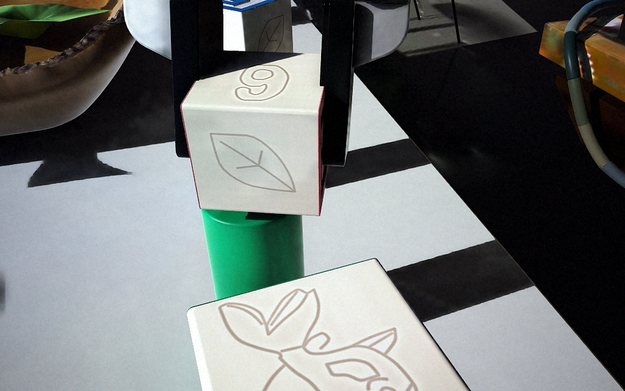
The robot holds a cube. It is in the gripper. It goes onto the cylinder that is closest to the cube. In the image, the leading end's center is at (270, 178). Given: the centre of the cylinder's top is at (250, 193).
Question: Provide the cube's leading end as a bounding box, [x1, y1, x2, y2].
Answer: [199, 145, 331, 218]
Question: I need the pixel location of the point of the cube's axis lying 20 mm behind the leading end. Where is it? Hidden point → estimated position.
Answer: (265, 114)
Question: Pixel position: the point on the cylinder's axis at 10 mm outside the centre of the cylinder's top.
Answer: (247, 162)
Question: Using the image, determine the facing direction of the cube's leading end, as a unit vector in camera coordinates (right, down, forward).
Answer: [0.01, 0.78, 0.63]
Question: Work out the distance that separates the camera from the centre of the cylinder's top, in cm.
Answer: 15.6 cm
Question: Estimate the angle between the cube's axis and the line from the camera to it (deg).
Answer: 53
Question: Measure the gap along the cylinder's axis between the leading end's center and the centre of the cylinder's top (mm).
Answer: 7.2
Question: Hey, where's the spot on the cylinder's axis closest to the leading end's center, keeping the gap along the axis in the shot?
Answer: (248, 171)
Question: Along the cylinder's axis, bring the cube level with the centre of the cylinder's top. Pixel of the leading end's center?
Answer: (271, 200)
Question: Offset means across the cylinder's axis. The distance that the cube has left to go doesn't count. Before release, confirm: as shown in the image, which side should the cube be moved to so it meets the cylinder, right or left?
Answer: Left
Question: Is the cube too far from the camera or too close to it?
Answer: Too close to the camera, by 4.6 mm.
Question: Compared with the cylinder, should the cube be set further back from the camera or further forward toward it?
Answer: Further back
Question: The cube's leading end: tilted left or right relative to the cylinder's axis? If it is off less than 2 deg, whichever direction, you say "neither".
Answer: neither
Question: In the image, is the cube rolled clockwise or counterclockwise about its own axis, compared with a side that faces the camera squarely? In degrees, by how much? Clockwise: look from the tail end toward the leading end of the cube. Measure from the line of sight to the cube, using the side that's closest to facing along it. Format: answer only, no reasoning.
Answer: 13 deg clockwise
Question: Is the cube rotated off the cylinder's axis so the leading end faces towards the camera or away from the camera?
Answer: Away
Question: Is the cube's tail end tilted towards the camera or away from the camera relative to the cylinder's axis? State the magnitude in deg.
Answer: 5 deg towards
